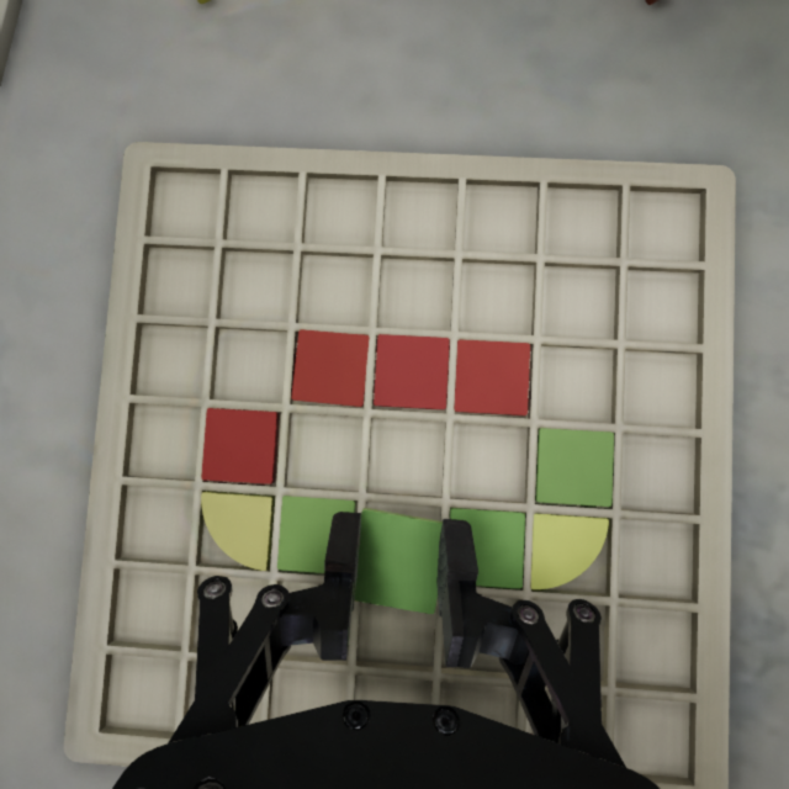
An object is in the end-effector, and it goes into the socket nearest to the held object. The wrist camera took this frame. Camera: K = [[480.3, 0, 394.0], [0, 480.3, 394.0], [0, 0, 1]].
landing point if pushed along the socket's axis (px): [399, 538]
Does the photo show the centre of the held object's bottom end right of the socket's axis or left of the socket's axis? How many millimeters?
left, 0.6 mm
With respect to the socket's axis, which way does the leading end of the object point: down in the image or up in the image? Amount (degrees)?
down, 0.6°
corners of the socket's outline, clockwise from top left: [365, 501], [442, 506], [437, 584], [360, 578]
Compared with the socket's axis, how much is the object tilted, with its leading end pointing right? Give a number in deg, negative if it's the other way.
-3.7
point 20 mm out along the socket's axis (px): [400, 558]
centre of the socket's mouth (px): [401, 542]
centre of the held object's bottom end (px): [397, 558]
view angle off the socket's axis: 13.6°
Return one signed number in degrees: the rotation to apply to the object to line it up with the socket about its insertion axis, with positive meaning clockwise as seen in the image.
-6.9
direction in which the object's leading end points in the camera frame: [-0.03, 0.07, 1.00]
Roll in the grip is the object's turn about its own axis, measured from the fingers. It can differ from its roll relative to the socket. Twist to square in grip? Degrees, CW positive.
-6.2°
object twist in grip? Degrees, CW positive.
+6.2°
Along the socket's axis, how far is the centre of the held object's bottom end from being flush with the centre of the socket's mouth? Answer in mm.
Unclear when looking along the axis: about 9 to 28 mm. A look from the side would settle it.
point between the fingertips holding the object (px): [399, 544]
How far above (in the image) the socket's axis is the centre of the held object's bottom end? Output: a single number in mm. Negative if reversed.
1.5
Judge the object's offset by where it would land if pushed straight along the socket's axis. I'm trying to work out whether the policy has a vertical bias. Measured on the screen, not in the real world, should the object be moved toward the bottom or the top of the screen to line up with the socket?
Bottom
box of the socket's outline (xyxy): [360, 501, 442, 584]
